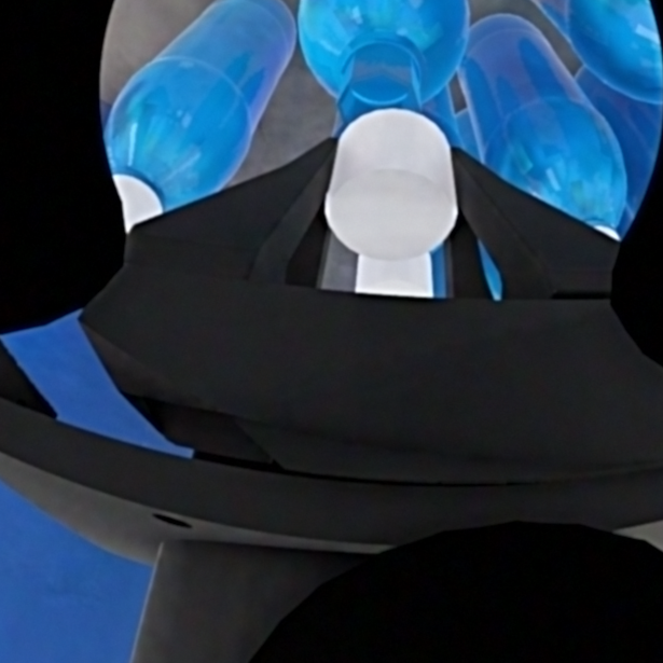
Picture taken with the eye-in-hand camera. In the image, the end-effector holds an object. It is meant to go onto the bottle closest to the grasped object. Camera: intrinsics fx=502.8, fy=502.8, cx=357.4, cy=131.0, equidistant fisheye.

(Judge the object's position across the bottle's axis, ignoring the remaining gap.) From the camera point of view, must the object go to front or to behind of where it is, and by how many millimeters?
To front, 4.8 mm
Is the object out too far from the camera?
Yes
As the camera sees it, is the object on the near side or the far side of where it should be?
the far side
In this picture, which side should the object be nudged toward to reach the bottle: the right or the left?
It should be nudged toward the left.
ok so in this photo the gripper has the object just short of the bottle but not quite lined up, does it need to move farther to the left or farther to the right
farther to the left
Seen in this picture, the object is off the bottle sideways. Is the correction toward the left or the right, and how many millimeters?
Toward the left, 4.5 mm
